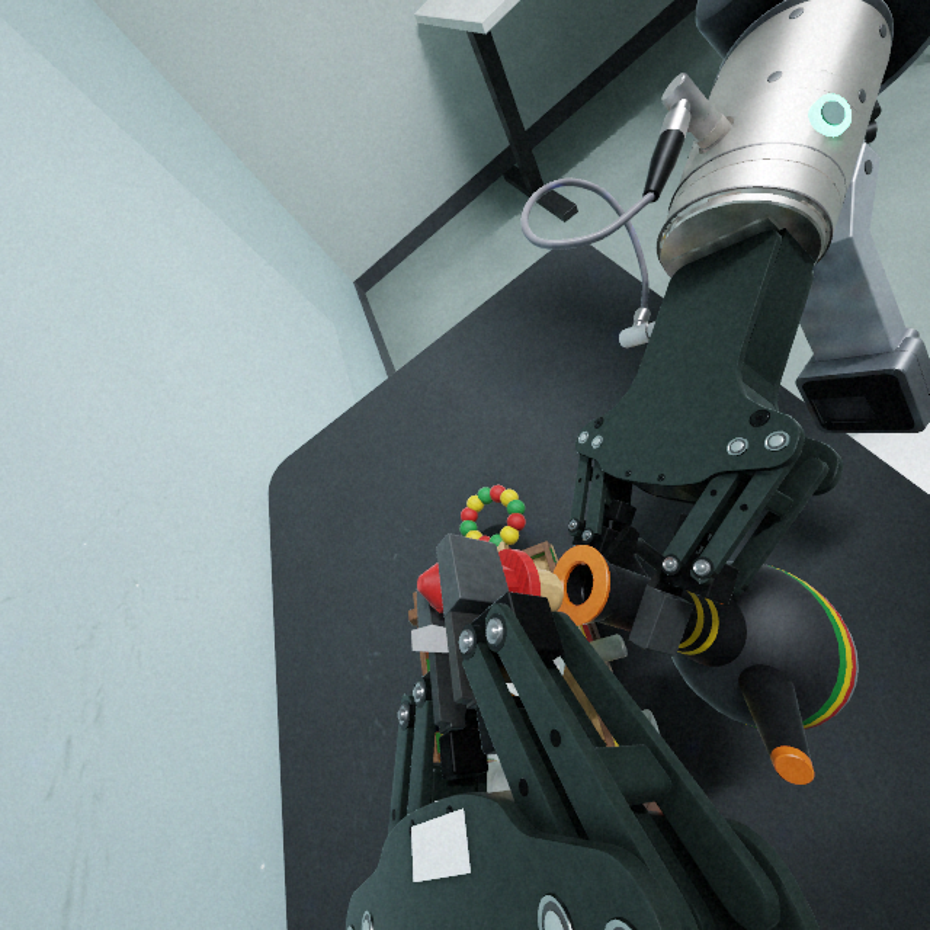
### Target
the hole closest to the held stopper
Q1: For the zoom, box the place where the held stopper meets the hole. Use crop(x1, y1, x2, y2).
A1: crop(390, 460, 640, 710)
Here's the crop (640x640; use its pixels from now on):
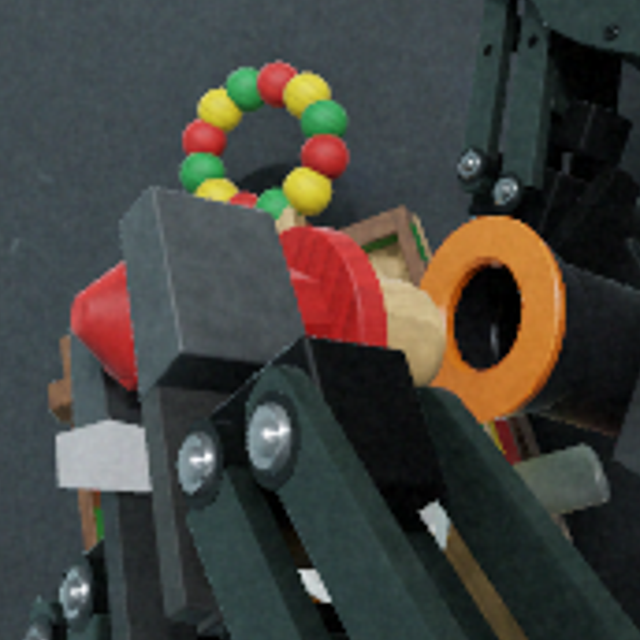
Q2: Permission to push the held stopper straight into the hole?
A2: Not yet. Tilt the held stopper's back end 9 degrees toward the top of the picture and 5 degrees away from the viewer, pivoting on its leading end. Move the held stopper 6 mm toward the top of the picture and 6 mm away from the viewer. Then push it straight in.
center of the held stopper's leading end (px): (410, 339)
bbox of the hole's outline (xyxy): [442, 261, 518, 370]
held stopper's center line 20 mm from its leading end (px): (279, 329)
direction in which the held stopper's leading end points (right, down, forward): [0.85, 0.21, 0.48]
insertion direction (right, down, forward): [0.86, 0.35, 0.37]
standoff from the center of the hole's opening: 15 mm
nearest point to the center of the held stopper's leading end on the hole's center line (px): (392, 286)
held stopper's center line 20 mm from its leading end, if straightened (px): (276, 299)
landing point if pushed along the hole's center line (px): (500, 366)
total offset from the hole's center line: 8 mm
